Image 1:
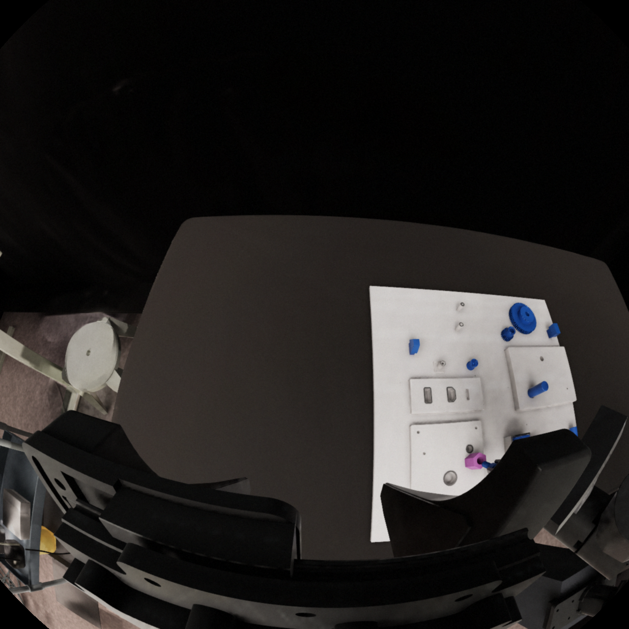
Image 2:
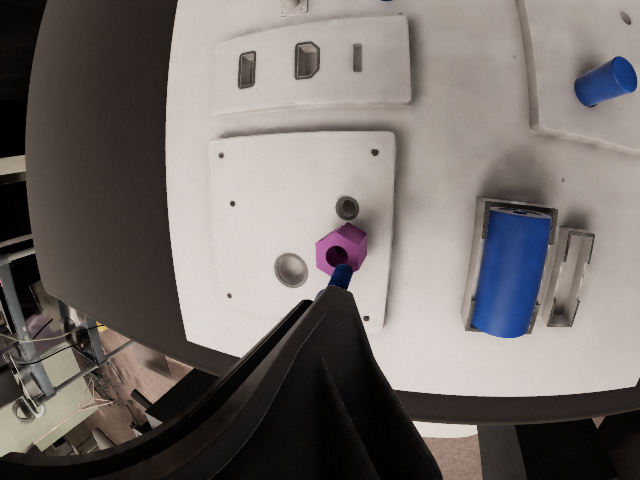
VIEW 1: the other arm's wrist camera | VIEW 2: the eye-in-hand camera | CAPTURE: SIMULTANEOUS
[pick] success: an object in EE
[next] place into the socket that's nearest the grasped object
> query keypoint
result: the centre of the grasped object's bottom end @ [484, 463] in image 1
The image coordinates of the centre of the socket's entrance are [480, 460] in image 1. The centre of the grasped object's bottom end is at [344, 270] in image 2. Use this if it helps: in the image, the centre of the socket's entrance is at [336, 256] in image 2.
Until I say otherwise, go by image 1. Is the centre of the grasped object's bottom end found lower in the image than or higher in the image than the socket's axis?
lower
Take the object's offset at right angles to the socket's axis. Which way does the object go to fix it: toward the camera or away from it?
Toward the camera, 4.4 mm.
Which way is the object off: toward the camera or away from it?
Away from the camera, 4.4 mm.
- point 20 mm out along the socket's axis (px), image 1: [488, 459]
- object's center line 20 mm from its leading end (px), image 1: [492, 467]
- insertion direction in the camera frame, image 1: [0.00, 0.50, 0.86]
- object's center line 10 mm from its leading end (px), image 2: [338, 284]
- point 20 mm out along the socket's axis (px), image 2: [323, 271]
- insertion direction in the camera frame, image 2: [0.30, -0.23, 0.93]
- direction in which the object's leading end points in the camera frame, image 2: [0.29, -0.49, 0.82]
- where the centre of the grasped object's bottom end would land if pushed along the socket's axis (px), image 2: [345, 268]
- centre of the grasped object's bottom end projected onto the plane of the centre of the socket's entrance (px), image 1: [483, 464]
